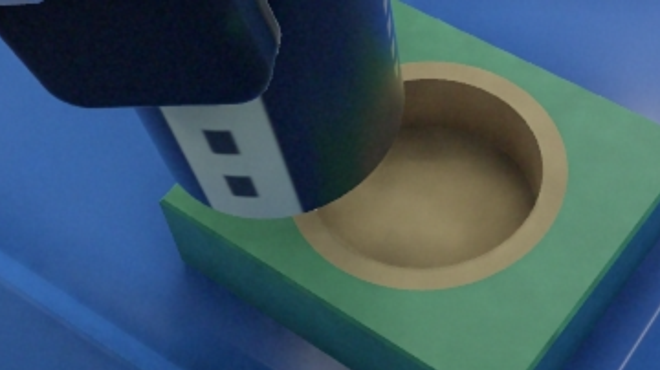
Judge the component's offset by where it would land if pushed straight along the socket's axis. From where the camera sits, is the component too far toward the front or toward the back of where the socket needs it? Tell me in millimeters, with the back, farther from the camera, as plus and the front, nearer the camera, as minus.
-2.0 mm

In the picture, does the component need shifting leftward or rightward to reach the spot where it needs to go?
It needs shifting rightward.

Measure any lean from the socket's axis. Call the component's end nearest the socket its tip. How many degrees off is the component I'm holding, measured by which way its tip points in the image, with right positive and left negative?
4°

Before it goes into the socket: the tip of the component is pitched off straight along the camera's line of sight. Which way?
Away from the lens

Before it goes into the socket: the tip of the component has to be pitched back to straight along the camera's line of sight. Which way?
Toward the lens
